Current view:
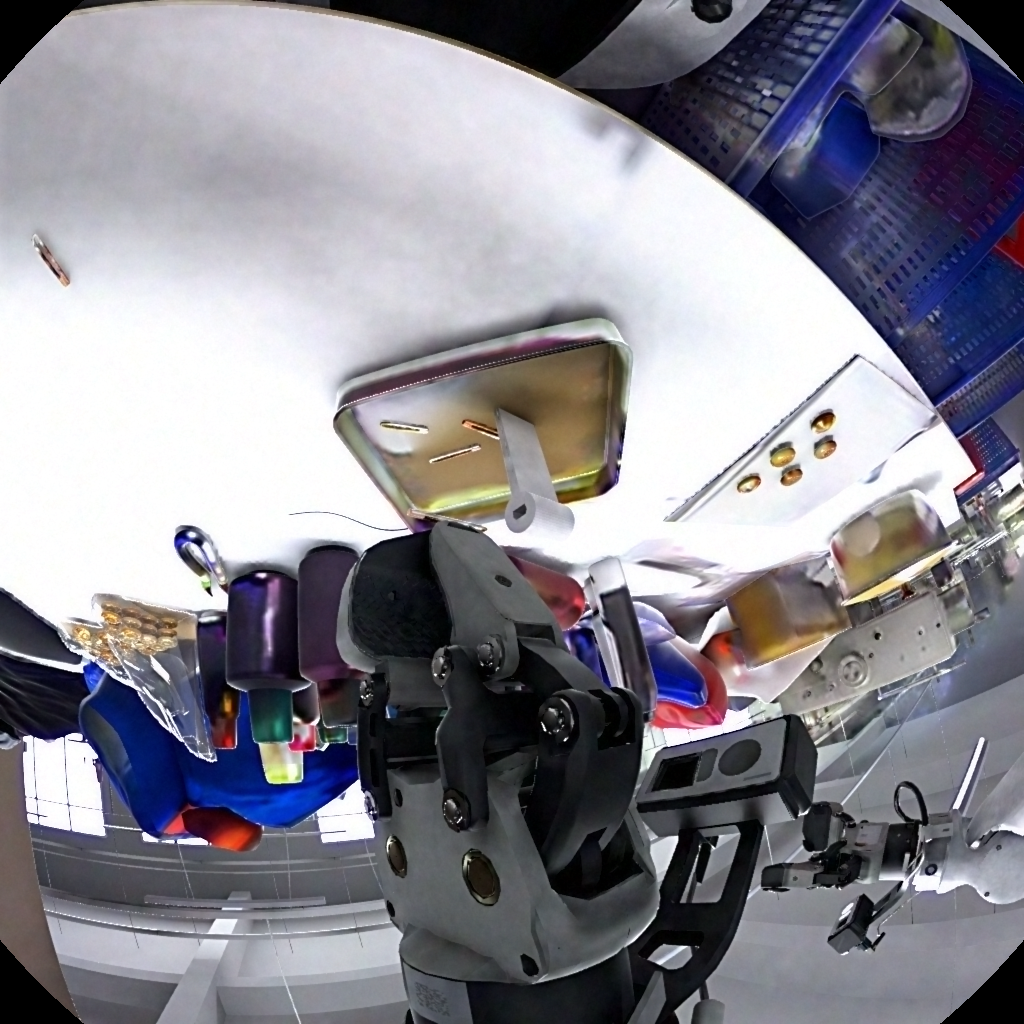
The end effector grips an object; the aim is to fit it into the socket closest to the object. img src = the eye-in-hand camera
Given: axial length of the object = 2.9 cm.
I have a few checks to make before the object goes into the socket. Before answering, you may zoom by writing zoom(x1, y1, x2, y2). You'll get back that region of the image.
zoom(400, 460, 560, 620)
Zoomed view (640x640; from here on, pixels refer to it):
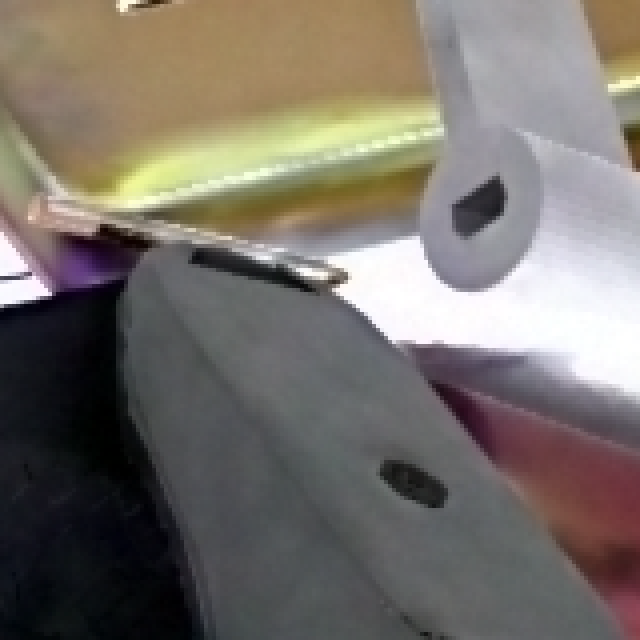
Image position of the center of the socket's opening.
[479, 208]
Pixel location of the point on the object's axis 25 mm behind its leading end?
[80, 219]
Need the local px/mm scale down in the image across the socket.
10.9
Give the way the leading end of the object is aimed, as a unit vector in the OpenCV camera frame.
[0.77, 0.21, 0.61]
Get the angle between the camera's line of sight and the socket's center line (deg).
46°
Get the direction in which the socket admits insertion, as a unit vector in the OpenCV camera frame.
[0.70, 0.21, 0.68]
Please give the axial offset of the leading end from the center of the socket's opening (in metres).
0.0185 m
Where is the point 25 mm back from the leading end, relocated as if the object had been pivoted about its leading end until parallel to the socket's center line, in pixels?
[96, 220]
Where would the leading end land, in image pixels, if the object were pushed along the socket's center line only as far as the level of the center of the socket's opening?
[499, 319]
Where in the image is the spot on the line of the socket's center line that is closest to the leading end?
[328, 163]
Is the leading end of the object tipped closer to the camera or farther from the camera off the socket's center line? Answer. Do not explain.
Closer
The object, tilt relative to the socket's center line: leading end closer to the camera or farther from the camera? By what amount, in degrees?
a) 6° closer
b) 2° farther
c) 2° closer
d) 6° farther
a
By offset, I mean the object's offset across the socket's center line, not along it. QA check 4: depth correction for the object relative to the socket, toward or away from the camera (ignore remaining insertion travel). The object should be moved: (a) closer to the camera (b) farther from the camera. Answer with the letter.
b
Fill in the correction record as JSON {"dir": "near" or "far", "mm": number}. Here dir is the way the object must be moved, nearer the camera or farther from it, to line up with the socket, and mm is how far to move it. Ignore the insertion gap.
{"dir": "far", "mm": 6.3}
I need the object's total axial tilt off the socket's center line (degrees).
6°
